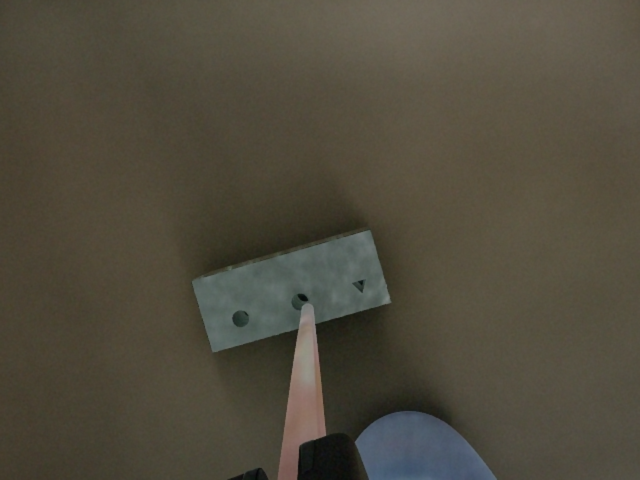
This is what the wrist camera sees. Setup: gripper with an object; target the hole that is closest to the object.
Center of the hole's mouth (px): (299, 302)
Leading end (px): (307, 308)
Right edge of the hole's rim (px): (308, 302)
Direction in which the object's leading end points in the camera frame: [-0.02, -0.04, 1.00]

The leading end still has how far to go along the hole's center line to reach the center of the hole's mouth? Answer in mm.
Can't tell exactly from nearly end-on: probably 3 to 32 mm. A side view would settle it.
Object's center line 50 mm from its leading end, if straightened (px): (295, 332)
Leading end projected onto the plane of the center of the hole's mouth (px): (309, 306)

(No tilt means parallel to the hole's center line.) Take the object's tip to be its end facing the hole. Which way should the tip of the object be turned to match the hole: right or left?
Right

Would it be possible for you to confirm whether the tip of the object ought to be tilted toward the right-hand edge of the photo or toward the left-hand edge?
It ought to be tilted toward the right-hand edge.

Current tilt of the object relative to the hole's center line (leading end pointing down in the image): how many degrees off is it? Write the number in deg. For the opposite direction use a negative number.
1

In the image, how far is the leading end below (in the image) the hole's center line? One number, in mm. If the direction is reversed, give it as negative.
1.6

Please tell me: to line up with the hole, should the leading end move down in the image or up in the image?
Up
